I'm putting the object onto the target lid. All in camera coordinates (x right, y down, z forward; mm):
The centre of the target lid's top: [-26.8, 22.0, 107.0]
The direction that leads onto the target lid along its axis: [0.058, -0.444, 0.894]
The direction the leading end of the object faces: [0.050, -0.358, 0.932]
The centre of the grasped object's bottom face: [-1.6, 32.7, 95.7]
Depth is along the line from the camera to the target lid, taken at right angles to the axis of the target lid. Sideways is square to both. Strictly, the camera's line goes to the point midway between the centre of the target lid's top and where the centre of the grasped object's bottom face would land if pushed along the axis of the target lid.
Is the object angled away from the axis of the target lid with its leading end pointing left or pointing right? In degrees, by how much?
Right, 1.0°

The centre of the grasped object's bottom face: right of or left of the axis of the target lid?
Right

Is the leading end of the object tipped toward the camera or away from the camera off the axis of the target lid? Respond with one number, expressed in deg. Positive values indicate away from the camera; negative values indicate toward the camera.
+5.3
